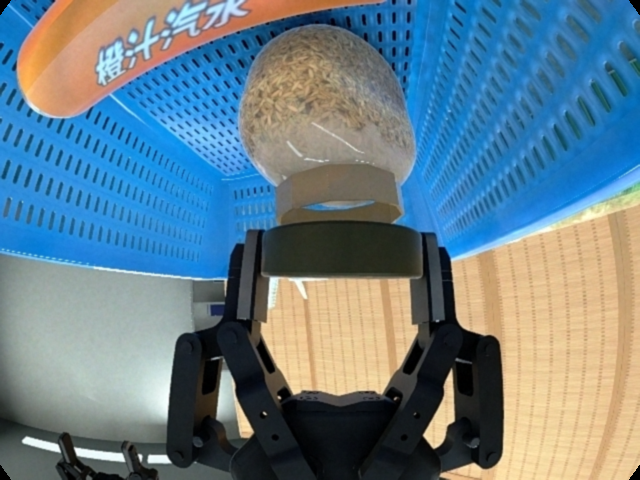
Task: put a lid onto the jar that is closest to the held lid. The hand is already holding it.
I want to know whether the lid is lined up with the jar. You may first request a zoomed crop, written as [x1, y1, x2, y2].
[130, 60, 430, 360]
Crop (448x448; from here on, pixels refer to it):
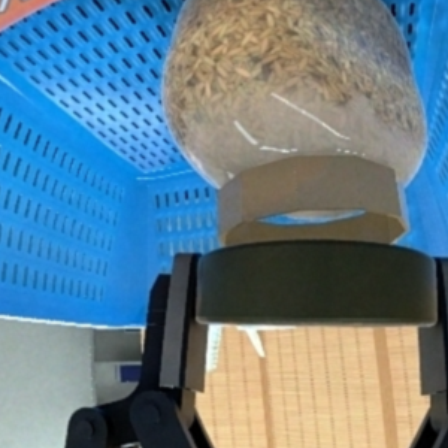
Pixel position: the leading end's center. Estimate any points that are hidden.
[316, 263]
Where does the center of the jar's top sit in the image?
[314, 240]
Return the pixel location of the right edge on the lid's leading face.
[431, 264]
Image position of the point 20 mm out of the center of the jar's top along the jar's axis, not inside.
[319, 305]
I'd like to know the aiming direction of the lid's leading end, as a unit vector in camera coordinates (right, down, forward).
[0.02, -0.99, 0.15]
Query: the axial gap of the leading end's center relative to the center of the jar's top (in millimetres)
9
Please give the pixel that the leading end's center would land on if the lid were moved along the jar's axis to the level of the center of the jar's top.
[314, 232]
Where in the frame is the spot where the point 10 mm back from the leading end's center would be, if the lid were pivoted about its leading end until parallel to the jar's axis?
[319, 299]
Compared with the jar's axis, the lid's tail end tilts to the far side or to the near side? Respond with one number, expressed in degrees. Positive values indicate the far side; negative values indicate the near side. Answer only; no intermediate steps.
+2.1
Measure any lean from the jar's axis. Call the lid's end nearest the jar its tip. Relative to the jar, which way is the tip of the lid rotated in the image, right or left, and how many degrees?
Right, 4.7 degrees
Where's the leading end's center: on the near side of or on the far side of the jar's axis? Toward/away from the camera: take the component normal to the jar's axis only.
Near side
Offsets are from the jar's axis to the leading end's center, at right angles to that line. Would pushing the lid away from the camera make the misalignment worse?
No
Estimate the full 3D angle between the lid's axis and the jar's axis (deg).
5.1
